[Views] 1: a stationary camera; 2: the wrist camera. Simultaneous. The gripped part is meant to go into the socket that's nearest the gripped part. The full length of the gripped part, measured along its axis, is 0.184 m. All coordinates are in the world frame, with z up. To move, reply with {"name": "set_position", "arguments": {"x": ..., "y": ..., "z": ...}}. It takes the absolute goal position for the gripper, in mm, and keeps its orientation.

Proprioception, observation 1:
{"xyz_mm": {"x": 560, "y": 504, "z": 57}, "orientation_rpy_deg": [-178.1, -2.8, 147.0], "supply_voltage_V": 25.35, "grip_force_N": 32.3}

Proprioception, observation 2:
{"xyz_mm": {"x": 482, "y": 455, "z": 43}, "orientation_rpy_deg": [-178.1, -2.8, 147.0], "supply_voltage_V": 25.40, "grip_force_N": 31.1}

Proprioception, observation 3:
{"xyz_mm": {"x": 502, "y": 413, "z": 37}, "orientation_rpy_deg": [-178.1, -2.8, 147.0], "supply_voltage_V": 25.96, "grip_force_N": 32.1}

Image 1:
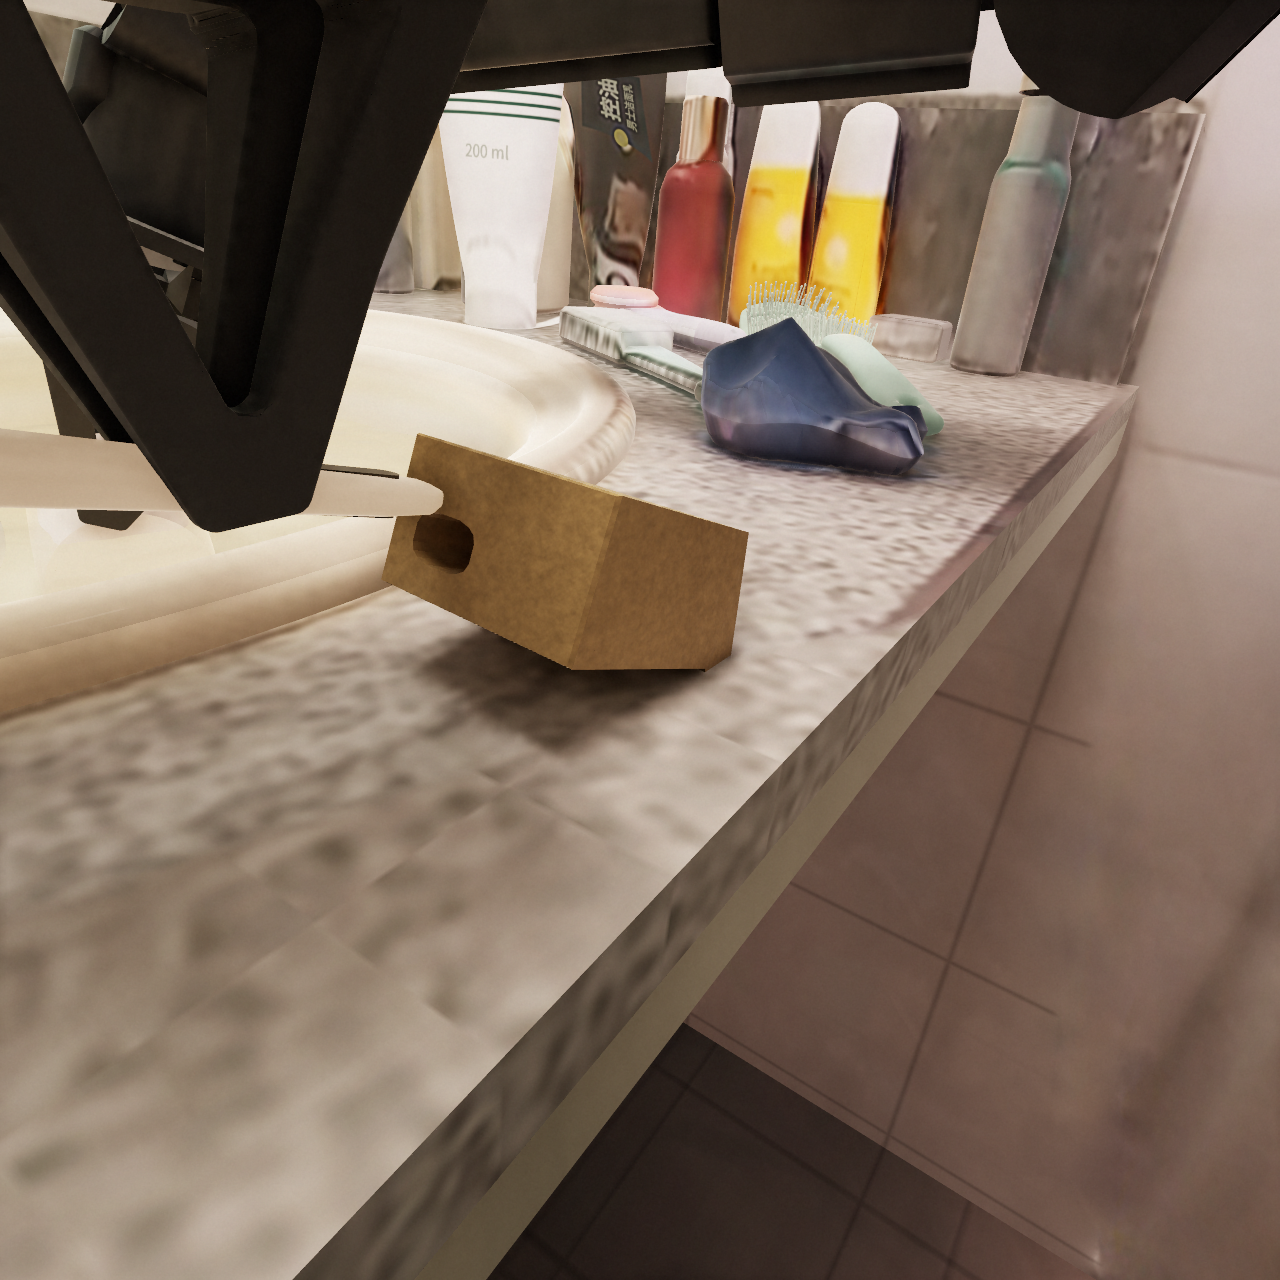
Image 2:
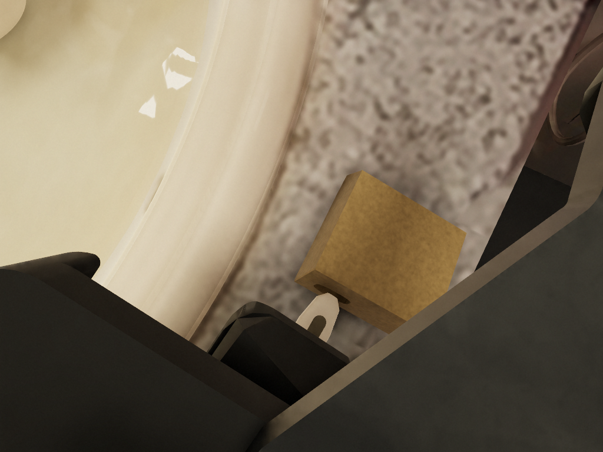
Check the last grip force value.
32.1 N
